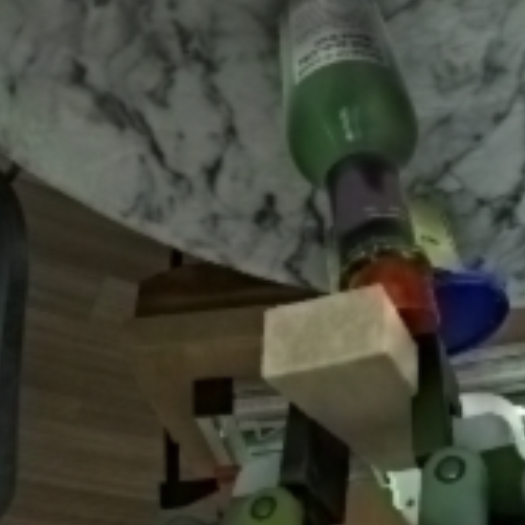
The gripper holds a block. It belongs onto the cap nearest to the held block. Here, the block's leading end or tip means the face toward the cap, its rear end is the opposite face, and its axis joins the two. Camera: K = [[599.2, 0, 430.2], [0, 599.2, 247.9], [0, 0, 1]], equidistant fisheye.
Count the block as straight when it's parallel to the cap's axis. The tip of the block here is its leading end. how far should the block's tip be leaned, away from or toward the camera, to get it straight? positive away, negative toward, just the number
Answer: +3°
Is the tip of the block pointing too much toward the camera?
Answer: Yes
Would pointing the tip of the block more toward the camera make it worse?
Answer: Yes
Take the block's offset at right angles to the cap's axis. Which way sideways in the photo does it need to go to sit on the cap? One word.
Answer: right
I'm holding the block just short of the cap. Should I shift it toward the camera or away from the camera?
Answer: I should shift it away from the camera.
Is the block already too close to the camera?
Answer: Yes
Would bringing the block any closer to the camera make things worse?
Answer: Yes
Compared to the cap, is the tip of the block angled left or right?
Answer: Right.
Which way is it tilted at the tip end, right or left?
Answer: right
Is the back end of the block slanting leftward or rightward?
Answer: It slants leftward.
